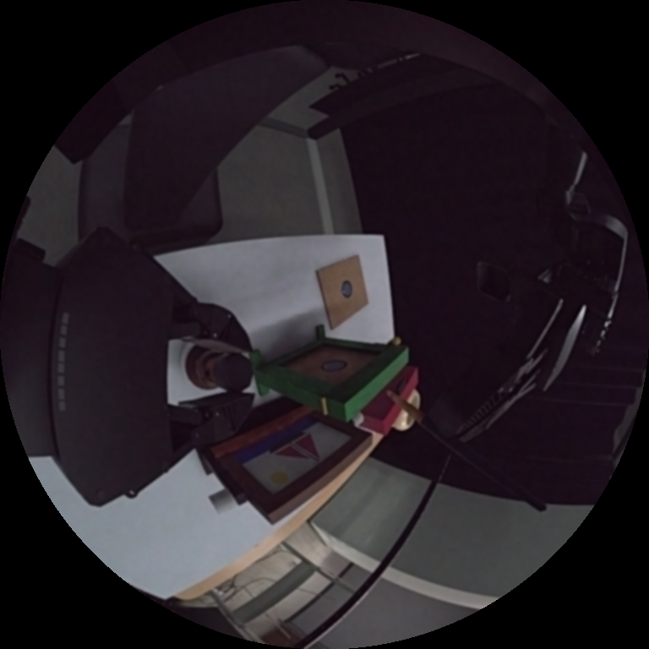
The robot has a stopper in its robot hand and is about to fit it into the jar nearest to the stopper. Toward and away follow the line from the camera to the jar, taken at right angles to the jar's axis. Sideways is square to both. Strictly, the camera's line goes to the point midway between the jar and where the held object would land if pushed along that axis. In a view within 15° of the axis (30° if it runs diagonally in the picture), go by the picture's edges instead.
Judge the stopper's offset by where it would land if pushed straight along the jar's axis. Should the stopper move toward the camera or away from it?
away
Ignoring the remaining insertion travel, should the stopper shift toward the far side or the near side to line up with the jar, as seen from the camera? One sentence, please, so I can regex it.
It should shift toward the far side.
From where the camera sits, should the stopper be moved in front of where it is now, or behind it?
behind
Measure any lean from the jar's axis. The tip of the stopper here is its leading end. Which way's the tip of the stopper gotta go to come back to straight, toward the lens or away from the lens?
Away
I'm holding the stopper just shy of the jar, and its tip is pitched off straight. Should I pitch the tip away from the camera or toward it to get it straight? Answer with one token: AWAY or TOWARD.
AWAY
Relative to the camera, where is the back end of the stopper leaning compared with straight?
Away from the camera
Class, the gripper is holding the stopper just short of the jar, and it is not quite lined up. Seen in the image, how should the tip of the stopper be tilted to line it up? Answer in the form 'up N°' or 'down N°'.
up 19.5°
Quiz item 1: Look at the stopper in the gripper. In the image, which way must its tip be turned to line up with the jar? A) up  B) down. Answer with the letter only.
A
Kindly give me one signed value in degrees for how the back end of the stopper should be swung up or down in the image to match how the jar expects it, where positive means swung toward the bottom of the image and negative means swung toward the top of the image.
+19.5°
